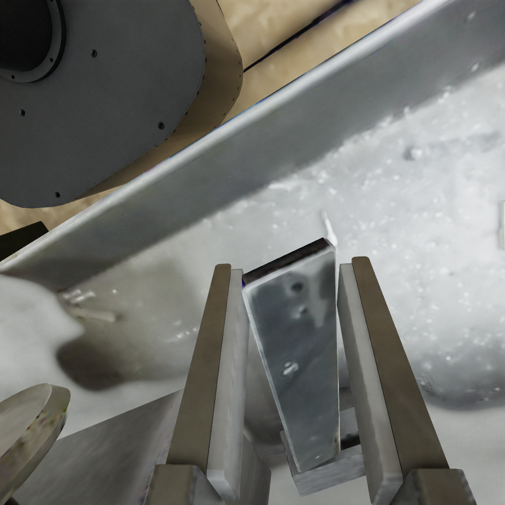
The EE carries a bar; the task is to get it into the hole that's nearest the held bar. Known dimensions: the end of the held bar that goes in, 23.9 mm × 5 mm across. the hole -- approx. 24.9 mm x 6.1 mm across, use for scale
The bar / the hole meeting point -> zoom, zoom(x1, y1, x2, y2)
zoom(210, 325, 390, 505)
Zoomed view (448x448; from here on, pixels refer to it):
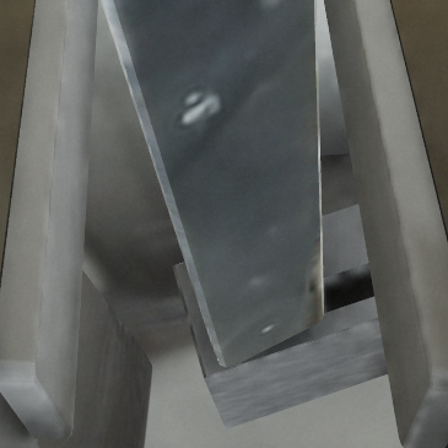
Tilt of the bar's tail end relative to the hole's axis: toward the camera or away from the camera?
away
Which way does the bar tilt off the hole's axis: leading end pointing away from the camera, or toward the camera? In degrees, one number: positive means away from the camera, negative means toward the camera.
-4.9
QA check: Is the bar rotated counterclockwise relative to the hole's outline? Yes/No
Yes
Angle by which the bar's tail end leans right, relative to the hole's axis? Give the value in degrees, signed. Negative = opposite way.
-0.3
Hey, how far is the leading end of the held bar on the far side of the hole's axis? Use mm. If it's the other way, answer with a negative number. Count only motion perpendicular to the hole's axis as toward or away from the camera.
-9
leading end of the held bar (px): [270, 333]
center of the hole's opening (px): [340, 289]
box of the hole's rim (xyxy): [278, 258, 400, 322]
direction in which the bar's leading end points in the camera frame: [0.19, 0.76, 0.62]
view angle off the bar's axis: 19.5°
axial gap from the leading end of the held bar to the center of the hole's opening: 2 mm
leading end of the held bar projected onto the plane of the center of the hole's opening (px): [271, 336]
